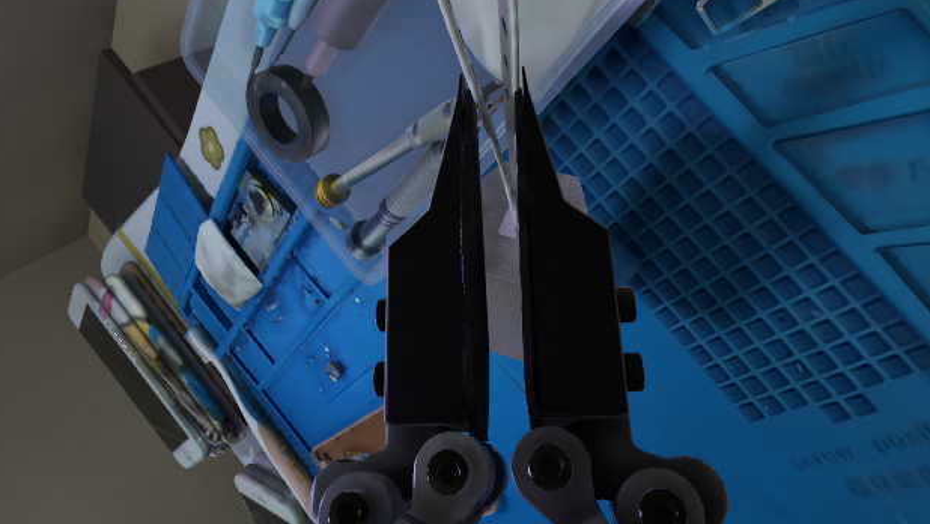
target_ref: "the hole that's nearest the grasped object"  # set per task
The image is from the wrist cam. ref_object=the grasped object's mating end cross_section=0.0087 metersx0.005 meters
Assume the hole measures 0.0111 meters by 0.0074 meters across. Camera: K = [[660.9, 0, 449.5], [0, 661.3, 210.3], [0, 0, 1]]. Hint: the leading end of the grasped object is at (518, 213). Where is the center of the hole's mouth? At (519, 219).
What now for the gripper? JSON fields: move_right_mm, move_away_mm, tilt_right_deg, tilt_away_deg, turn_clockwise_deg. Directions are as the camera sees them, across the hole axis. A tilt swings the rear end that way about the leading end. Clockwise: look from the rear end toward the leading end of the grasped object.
{"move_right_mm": 0.2, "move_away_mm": -0.2, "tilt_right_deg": 3, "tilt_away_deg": 4, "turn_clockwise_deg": 33}

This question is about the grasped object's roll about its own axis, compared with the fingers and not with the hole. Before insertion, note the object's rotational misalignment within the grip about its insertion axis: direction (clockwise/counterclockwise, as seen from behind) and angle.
Counterclockwise, 12°

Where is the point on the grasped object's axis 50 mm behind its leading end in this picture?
(490, 66)

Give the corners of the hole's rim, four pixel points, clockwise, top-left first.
(513, 197), (541, 204), (526, 241), (497, 233)

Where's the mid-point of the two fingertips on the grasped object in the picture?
(493, 65)

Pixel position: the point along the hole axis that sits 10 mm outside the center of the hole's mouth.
(517, 194)

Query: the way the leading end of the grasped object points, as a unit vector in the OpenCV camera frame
[0.18, 0.51, 0.84]

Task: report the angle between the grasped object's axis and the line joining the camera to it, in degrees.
31°

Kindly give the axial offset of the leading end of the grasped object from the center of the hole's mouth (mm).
2.2 mm

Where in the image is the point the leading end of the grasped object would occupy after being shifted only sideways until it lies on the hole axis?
(519, 213)

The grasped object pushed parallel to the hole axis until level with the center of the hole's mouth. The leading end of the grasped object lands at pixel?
(518, 218)
